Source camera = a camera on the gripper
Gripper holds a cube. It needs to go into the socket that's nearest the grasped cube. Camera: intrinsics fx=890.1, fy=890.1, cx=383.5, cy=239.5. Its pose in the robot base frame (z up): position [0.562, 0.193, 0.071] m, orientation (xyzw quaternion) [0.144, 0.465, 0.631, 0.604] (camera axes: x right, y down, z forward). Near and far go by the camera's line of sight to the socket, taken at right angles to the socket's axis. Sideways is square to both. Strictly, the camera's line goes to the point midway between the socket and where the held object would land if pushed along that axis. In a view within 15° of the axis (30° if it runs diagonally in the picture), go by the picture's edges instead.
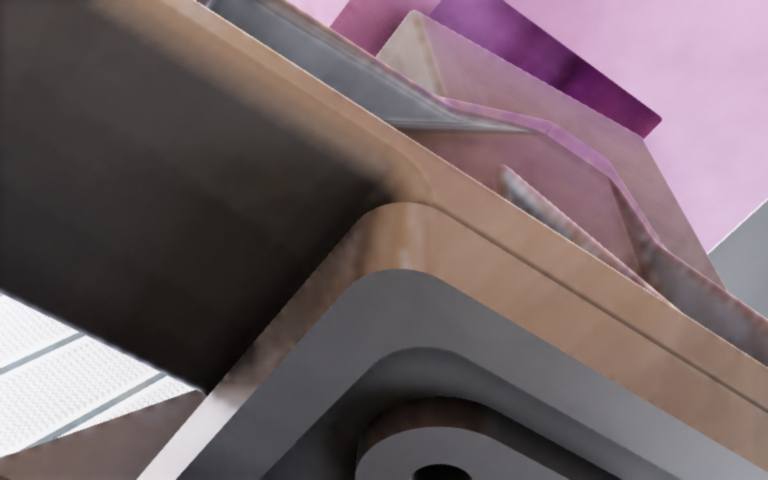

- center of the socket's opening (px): [473, 162]
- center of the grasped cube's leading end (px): [442, 182]
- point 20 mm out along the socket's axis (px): [509, 229]
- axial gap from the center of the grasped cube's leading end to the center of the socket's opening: 6 mm
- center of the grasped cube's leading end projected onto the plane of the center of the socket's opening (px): [433, 164]
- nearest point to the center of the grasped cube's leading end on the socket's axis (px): [483, 180]
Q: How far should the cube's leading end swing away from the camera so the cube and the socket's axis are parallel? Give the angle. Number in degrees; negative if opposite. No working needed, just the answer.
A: 3
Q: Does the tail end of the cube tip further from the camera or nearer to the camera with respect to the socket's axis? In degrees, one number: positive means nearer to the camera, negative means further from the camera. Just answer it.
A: -3
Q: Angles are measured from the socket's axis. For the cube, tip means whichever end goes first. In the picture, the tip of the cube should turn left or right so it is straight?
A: left
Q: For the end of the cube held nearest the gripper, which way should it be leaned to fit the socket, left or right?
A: right
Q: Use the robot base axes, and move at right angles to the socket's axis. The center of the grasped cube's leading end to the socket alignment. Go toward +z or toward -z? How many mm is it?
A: -z, 2 mm
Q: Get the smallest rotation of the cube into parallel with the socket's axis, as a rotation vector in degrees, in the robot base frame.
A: [0, -7, -2]
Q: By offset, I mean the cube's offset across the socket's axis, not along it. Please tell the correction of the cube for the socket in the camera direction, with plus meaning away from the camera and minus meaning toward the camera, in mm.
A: +4 mm
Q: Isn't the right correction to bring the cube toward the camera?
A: No
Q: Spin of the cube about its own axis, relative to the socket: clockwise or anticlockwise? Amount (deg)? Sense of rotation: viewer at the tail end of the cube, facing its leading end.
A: anticlockwise, 5°
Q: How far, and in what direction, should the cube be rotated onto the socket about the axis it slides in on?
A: 5 degrees clockwise
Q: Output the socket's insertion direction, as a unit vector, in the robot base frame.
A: [1.00, 0.00, 0.00]
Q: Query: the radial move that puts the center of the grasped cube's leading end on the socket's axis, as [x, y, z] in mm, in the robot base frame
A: [0.0, 7.5, -2.3]
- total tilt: 7°
